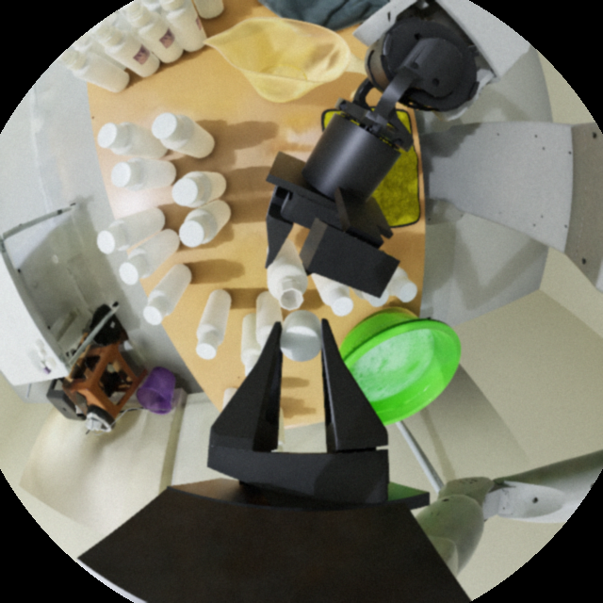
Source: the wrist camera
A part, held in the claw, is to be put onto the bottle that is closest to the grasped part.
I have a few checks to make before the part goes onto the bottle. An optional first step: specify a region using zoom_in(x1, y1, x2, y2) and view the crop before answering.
zoom_in(230, 270, 350, 390)
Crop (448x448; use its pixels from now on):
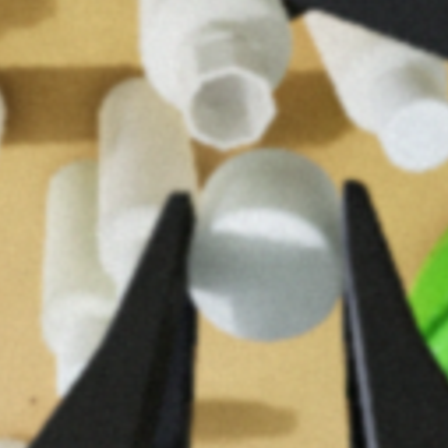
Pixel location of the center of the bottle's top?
x=229, y=109
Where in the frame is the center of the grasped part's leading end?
x=270, y=212
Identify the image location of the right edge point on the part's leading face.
x=341, y=200
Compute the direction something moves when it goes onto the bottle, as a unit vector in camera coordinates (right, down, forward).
[-0.14, -0.49, 0.86]
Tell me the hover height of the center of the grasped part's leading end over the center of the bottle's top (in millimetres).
34.7 mm
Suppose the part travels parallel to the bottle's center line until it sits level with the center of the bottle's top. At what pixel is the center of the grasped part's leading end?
x=246, y=116
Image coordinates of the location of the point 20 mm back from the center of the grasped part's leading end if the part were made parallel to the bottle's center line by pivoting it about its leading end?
x=288, y=285
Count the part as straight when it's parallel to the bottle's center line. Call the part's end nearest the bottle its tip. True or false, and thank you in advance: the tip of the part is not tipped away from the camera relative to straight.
False
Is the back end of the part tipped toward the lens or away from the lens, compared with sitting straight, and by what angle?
Toward the lens, 9.9°
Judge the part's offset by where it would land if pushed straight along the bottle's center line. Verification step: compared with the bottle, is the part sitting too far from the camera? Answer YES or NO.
YES
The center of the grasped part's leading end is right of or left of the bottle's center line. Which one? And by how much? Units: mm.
Right, 3.2 mm
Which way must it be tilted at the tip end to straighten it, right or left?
left
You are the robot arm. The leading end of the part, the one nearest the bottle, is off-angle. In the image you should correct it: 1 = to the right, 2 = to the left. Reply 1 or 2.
2
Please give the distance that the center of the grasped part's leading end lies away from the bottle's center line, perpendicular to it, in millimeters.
4.2 mm
